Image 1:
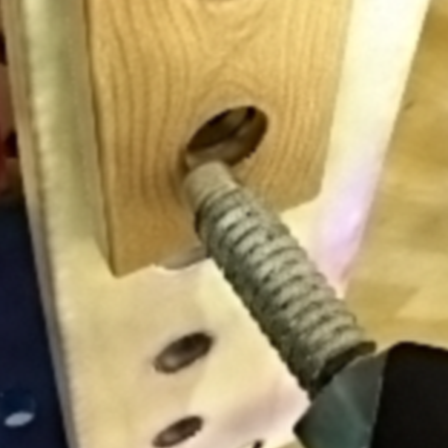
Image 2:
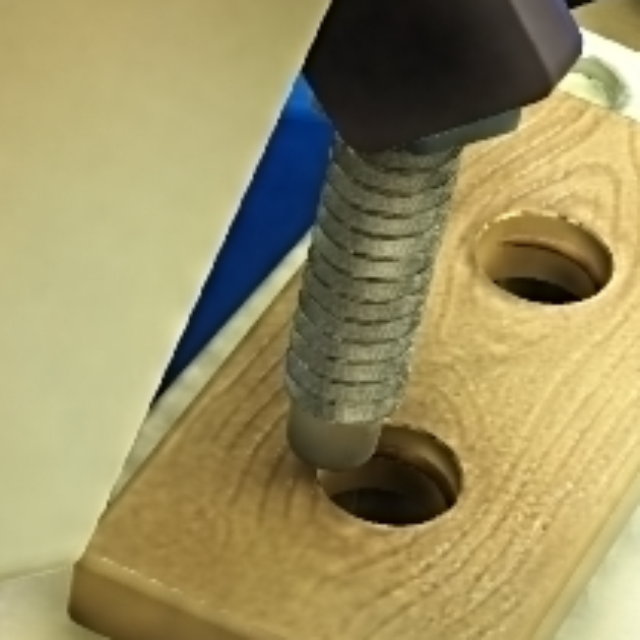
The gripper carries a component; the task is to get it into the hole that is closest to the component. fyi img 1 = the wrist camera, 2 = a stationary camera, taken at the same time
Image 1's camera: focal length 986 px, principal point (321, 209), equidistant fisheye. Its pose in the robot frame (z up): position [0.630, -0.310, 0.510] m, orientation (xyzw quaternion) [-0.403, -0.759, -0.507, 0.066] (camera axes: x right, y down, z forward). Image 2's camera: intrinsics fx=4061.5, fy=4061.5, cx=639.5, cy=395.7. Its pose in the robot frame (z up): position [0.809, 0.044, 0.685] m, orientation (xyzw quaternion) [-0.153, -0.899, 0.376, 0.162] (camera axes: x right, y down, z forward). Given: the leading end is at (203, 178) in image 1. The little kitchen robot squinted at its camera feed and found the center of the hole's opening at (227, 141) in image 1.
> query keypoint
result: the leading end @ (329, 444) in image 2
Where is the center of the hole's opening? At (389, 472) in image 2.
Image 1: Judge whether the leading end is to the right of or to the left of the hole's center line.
left
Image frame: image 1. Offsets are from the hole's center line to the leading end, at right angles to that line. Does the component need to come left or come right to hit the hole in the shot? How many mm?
Right, 6 mm
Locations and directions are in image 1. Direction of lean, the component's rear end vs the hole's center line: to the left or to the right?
right
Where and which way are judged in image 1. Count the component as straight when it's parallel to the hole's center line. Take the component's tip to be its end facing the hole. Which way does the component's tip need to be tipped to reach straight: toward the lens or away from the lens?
Toward the lens, by 2°.
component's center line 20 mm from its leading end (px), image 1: (271, 274)
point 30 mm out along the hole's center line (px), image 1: (329, 293)
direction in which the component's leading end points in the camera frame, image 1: [-0.53, -0.68, 0.50]
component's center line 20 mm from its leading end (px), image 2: (367, 279)
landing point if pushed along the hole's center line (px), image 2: (325, 467)
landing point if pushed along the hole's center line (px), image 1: (194, 164)
